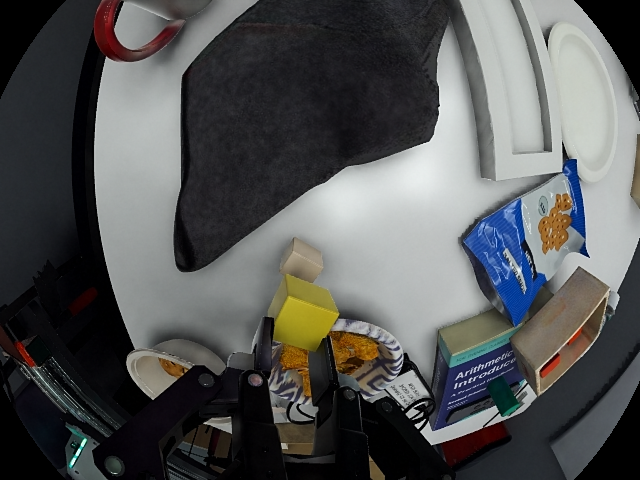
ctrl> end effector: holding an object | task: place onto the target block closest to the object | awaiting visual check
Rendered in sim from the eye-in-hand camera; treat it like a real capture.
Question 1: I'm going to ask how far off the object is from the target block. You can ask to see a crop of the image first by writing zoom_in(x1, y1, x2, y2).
zoom_in(190, 210, 330, 350)
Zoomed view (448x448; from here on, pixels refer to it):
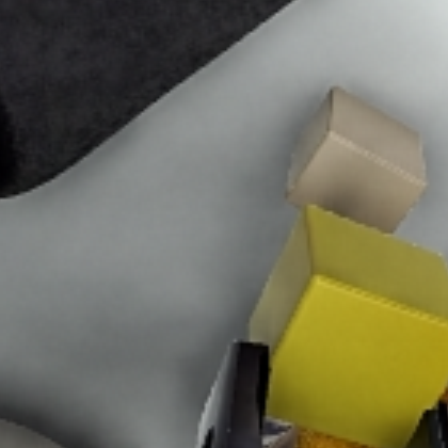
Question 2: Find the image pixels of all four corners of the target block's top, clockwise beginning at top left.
[328, 130], [429, 186], [380, 253], [282, 201]
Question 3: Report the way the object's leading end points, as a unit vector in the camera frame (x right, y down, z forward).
[-0.14, -0.26, 0.95]
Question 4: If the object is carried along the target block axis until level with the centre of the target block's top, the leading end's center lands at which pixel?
[353, 202]
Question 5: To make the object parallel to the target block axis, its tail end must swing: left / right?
Left
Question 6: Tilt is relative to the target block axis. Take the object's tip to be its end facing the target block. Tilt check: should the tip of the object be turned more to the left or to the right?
right
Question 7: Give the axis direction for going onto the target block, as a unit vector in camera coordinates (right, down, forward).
[-0.02, -0.38, 0.93]
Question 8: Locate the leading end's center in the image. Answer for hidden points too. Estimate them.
[345, 290]
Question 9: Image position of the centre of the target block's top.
[355, 194]
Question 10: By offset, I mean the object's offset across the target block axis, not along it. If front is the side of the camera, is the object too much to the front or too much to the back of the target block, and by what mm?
Too much to the back, 2.2 mm.
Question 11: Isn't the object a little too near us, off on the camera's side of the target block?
No
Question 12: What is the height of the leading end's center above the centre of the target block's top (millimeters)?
34.6
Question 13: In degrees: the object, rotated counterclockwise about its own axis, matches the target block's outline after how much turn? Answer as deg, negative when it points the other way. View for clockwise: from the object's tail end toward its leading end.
-6
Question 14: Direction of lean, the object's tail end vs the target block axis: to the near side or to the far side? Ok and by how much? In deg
7° to the near side
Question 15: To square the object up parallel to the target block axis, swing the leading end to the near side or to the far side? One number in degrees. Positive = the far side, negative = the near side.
-7
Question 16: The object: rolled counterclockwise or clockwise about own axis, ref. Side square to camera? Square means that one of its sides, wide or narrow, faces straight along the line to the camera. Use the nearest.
Clockwise
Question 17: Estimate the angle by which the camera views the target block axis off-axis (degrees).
30
